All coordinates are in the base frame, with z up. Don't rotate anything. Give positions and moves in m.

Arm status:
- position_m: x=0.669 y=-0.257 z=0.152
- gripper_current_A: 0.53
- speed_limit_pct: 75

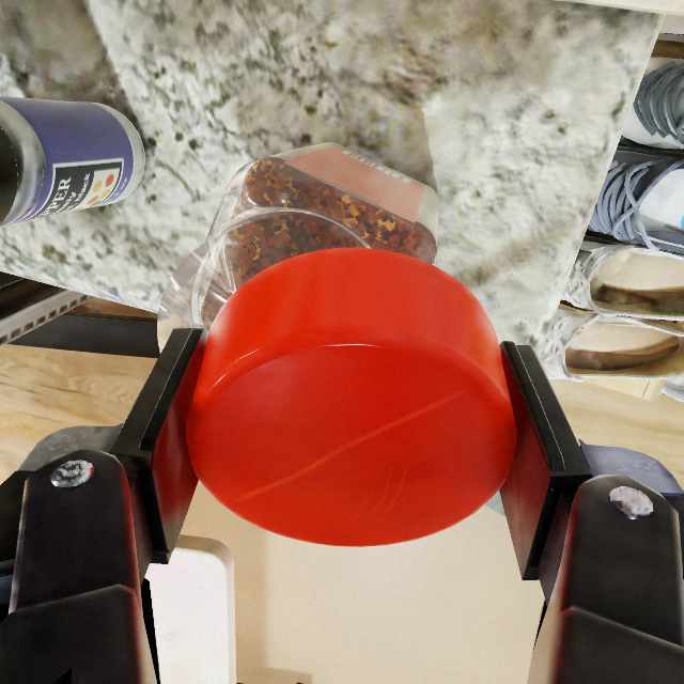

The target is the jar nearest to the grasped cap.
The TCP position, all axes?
x=0.669 y=-0.257 z=0.152

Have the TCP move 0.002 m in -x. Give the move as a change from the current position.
x=-0.002 y=0.000 z=0.000

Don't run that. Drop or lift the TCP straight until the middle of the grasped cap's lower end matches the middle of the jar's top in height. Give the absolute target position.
x=0.669 y=-0.257 z=0.141
